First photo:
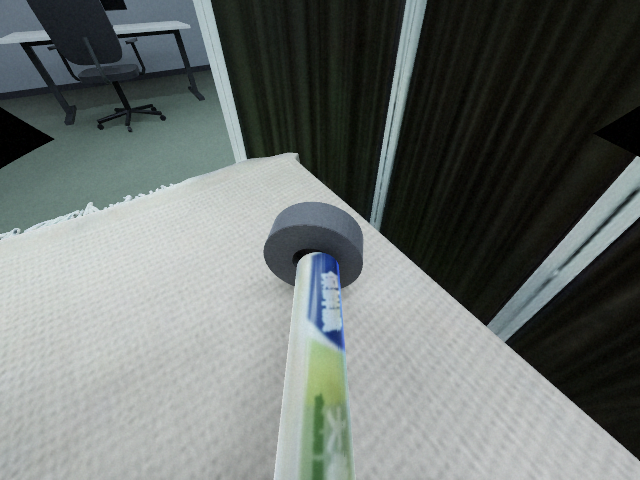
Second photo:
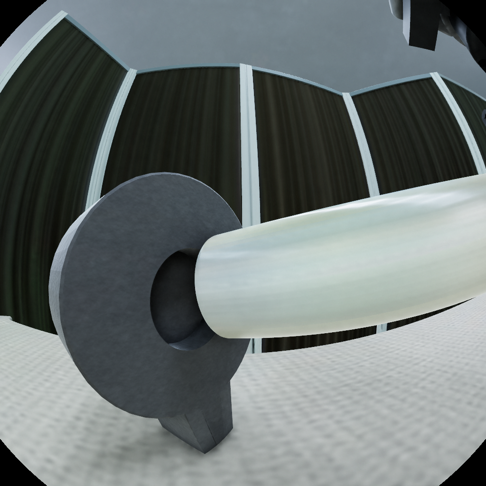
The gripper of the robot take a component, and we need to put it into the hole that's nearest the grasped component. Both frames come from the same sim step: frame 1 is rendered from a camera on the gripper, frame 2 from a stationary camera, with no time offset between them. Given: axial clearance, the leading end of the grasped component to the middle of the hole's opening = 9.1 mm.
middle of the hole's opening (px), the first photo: (312, 262)
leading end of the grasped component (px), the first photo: (317, 267)
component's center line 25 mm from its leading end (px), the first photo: (317, 287)
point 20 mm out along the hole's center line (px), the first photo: (308, 279)
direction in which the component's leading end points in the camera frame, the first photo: [0.00, -0.60, 0.80]
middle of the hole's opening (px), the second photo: (194, 299)
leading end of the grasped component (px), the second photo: (224, 286)
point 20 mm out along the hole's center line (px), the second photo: (238, 304)
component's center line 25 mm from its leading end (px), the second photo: (291, 276)
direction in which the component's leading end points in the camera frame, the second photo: [-0.89, 0.20, 0.41]
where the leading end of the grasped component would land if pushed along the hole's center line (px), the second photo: (206, 285)
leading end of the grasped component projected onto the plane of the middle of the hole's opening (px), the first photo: (319, 259)

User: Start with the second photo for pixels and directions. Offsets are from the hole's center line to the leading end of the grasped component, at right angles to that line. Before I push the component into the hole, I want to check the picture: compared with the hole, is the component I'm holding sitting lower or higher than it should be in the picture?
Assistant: higher

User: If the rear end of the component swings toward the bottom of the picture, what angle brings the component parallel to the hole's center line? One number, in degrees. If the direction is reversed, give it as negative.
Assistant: 8

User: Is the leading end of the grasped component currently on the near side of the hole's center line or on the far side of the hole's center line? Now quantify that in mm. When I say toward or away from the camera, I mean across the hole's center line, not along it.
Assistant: 6.2 mm to the far side

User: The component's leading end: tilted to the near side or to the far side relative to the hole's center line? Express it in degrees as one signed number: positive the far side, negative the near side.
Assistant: -7

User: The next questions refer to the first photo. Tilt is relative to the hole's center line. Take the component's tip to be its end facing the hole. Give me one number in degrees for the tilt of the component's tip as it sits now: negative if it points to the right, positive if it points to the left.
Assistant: +6°

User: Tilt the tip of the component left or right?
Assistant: Right
